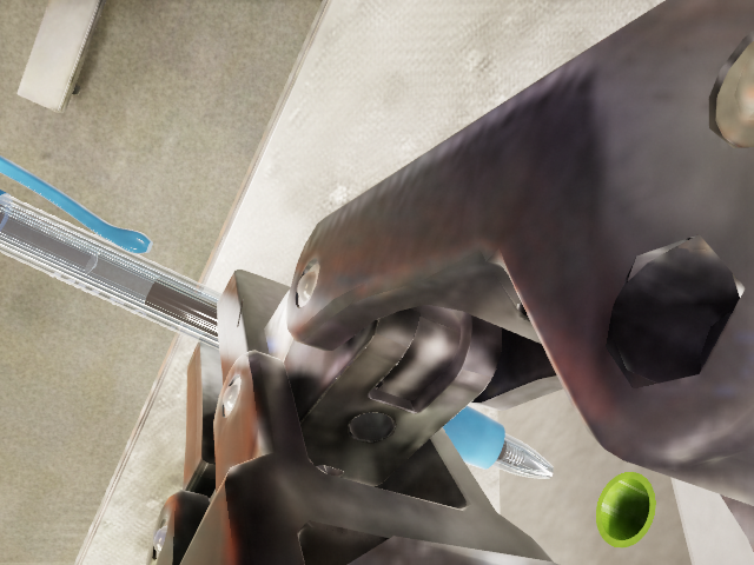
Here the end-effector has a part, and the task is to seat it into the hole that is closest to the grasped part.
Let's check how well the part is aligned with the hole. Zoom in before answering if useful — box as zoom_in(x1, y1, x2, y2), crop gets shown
zoom_in(410, 225, 750, 565)
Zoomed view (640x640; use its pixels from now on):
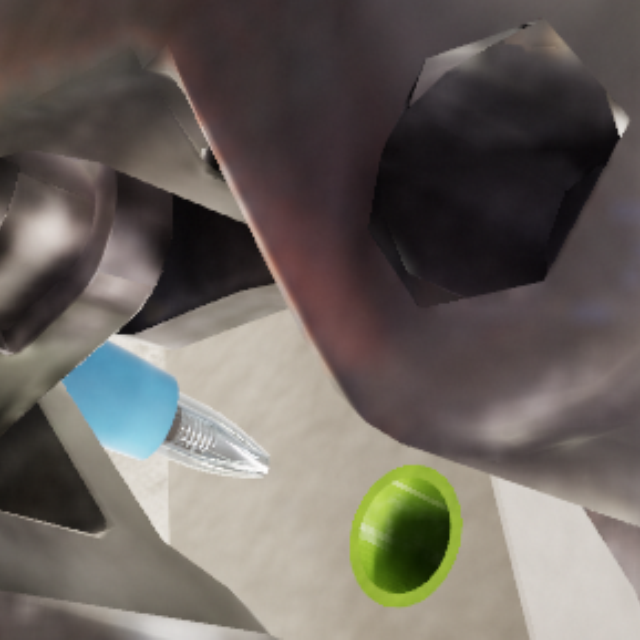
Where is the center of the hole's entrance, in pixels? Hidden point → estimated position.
(403, 534)
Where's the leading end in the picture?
(262, 465)
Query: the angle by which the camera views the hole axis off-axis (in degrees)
47°
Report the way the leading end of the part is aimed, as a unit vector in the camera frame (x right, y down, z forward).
[0.89, 0.43, 0.15]
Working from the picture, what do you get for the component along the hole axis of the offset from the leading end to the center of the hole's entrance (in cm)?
2.2 cm
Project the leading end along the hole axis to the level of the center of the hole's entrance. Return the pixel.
(413, 539)
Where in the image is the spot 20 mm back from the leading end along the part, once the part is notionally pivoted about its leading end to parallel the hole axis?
(112, 392)
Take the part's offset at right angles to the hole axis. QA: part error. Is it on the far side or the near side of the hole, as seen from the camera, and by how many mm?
Near side, 2 mm
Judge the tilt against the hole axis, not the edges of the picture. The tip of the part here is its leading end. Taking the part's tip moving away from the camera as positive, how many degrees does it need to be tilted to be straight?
9°
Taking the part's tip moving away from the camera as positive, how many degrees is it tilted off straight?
-9°
